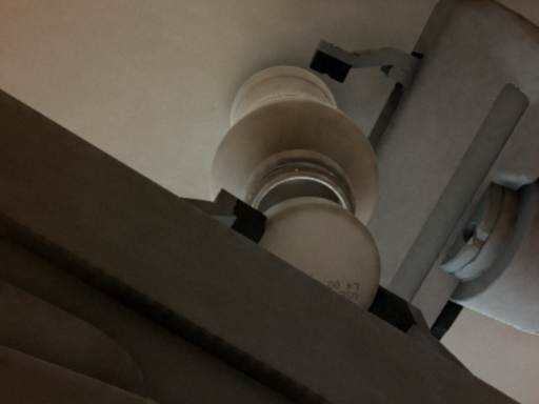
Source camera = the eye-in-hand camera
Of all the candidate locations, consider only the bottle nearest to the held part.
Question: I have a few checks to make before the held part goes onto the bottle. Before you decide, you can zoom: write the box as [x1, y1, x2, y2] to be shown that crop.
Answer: [220, 170, 440, 390]
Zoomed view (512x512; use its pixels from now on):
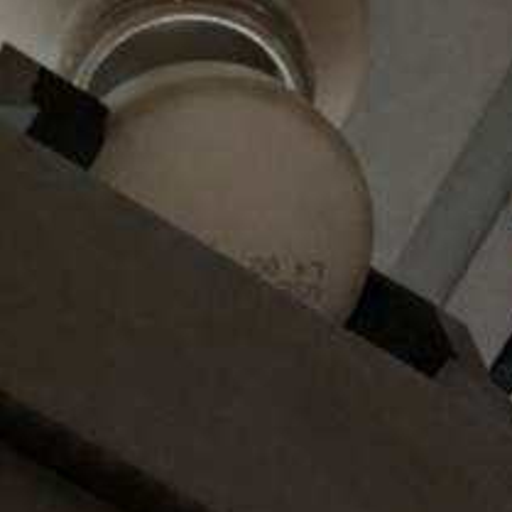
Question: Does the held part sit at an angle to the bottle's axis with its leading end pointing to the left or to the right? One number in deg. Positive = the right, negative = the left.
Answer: -5
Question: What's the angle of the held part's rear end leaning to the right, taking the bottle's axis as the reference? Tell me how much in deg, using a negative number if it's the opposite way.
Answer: 5
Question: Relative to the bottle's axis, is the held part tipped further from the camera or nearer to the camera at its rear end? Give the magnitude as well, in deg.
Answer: 12° nearer
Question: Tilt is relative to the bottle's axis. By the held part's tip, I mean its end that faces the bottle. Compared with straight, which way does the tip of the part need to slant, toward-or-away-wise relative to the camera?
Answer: Toward the camera
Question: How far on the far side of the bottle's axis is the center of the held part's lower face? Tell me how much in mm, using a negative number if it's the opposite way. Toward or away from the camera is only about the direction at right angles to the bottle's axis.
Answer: 3.9
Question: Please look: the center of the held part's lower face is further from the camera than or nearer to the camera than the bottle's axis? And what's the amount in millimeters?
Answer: 3.9 mm further
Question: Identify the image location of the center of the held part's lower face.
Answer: (201, 214)
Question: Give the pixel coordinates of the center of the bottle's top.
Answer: (187, 121)
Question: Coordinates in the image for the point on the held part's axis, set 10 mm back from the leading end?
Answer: (212, 233)
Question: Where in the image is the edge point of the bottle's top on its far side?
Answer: (204, 227)
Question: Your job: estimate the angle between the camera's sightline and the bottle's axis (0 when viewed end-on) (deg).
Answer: 22
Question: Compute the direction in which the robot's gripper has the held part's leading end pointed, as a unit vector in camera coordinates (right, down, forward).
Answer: [-0.06, -0.13, 0.99]
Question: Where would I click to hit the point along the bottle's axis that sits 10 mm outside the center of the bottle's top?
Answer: (192, 149)
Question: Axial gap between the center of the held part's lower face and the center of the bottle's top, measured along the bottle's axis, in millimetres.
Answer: 21.7 mm
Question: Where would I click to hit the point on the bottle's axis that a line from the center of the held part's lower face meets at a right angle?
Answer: (197, 186)
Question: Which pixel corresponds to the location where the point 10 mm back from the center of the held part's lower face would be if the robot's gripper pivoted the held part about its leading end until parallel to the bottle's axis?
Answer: (207, 251)
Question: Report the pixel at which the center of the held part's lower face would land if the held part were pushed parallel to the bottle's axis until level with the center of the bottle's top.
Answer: (190, 146)
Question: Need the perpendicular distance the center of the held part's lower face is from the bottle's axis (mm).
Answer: 3.9
